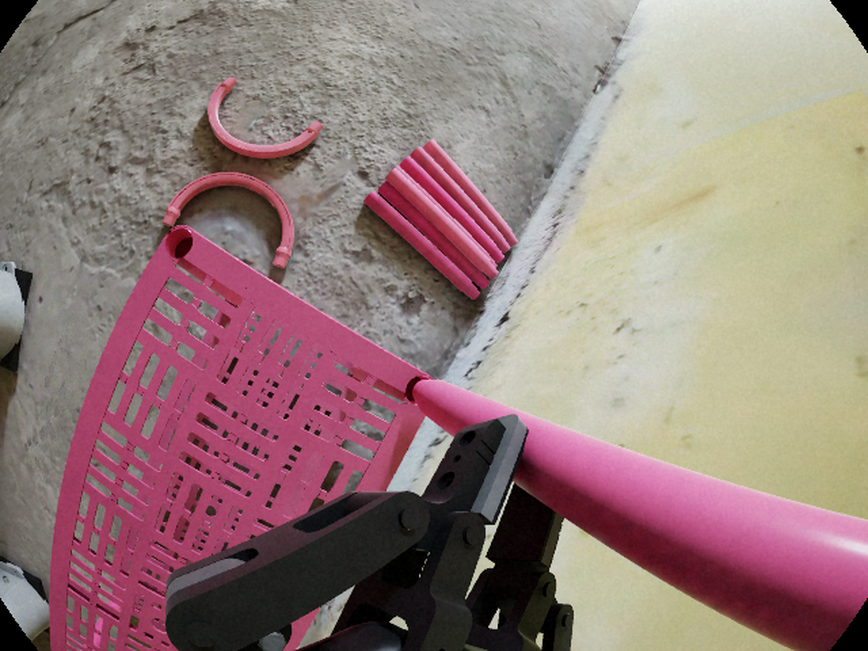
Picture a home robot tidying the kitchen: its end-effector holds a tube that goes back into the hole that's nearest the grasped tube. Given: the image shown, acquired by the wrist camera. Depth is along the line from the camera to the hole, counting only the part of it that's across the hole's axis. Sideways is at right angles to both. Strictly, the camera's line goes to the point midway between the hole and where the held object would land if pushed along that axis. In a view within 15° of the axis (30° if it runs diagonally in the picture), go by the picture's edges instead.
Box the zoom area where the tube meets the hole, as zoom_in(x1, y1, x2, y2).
zoom_in(370, 330, 510, 470)
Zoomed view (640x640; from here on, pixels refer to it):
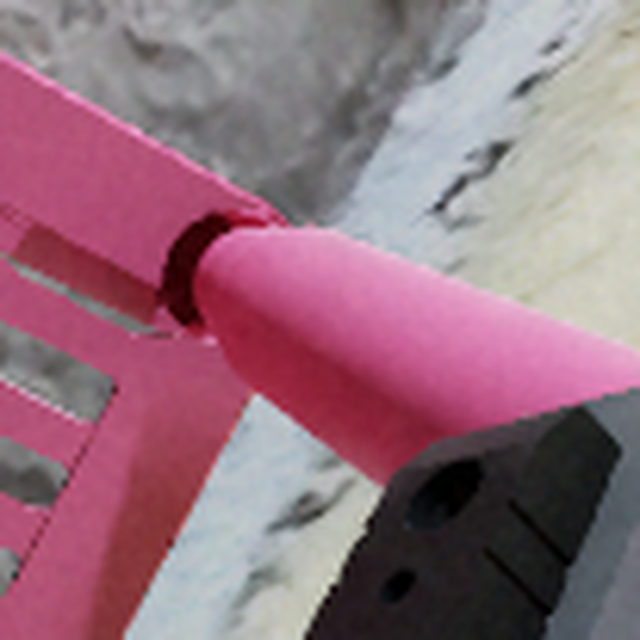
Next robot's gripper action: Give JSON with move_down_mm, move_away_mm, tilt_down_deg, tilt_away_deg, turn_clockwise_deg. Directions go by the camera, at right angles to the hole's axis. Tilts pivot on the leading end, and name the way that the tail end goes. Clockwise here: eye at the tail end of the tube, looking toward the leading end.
{"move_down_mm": 0.0, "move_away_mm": -0.6, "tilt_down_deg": -4, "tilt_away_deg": 2, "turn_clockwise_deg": 0}
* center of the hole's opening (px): (228, 277)
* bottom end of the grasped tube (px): (251, 285)
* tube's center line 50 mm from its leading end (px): (369, 353)
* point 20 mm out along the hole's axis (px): (274, 292)
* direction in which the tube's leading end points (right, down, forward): [-0.31, 0.01, 0.95]
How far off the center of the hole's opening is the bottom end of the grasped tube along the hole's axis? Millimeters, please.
Hard to tell at this size: about 0 to 14 mm. A closer look would help.
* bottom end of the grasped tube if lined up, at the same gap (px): (248, 284)
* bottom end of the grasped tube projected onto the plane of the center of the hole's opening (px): (231, 278)
